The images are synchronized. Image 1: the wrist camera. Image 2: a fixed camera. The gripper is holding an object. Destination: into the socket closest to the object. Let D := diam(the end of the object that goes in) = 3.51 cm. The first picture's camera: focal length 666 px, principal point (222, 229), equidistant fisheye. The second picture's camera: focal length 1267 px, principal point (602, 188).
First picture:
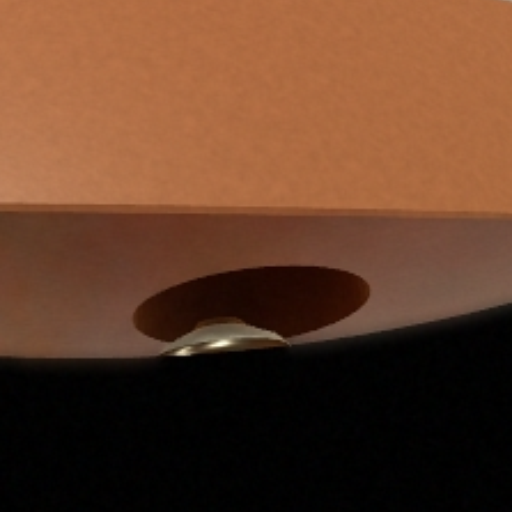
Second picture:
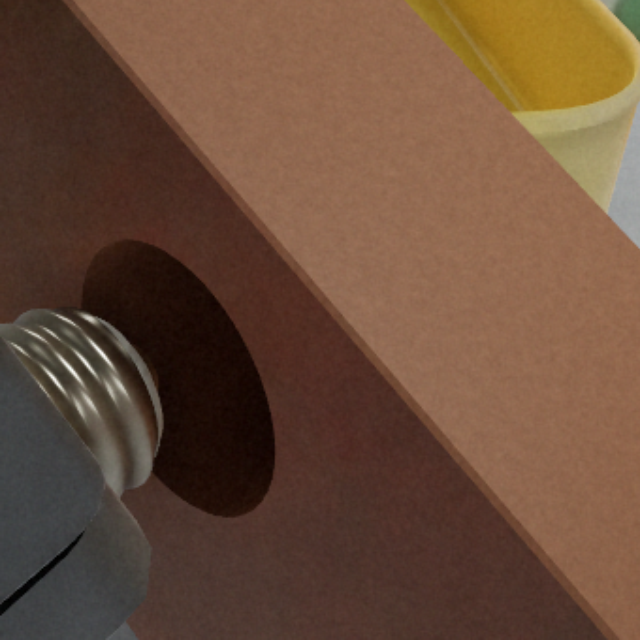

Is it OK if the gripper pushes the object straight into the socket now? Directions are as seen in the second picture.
No. Swing the object's rear end 2° up in the image, pivoting on its leading end. Shift the object 3.1 mm down in the image and 4.6 mm closer to the camera. Then push it straight in.
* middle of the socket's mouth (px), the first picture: (252, 312)
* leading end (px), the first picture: (218, 319)
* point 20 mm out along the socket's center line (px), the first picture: (268, 440)
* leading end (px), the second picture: (145, 367)
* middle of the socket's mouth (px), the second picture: (173, 381)
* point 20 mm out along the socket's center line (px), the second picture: (20, 459)
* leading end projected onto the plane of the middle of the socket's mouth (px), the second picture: (145, 366)
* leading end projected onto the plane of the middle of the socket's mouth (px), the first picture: (218, 319)
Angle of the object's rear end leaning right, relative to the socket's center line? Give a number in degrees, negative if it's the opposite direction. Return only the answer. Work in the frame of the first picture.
0
